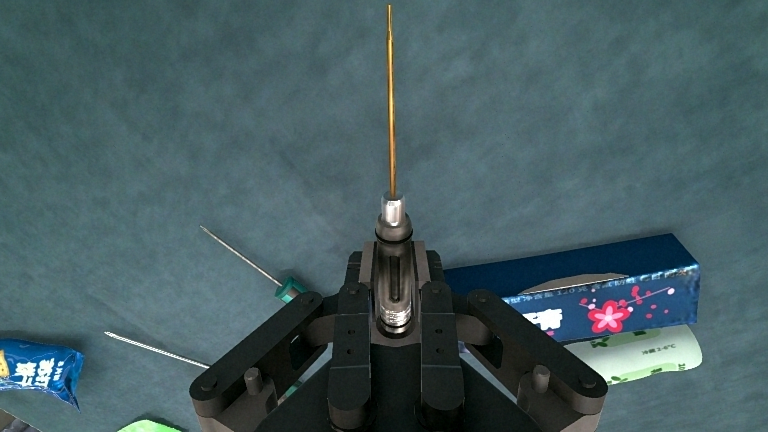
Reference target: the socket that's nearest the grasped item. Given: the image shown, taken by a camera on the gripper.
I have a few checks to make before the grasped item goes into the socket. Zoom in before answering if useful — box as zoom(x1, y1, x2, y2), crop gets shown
zoom(340, 240, 460, 360)
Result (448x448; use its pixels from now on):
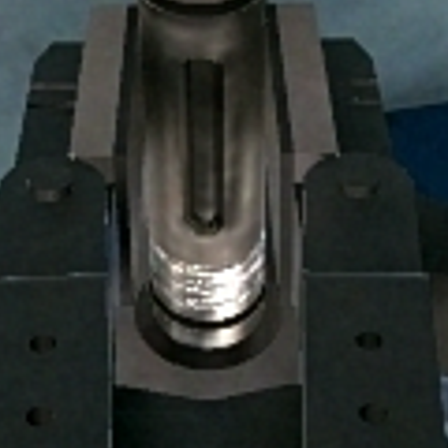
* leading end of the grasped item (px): (208, 308)
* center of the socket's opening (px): (208, 310)
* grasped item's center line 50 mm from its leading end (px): (203, 75)
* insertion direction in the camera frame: [0.03, 0.83, 0.55]
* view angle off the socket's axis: 42°
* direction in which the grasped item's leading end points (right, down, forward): [0.03, 0.80, 0.60]
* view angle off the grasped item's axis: 39°
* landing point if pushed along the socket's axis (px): (208, 313)
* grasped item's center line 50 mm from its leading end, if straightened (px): (202, 60)
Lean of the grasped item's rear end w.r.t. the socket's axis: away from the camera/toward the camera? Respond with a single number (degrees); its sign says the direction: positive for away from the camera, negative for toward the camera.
-3
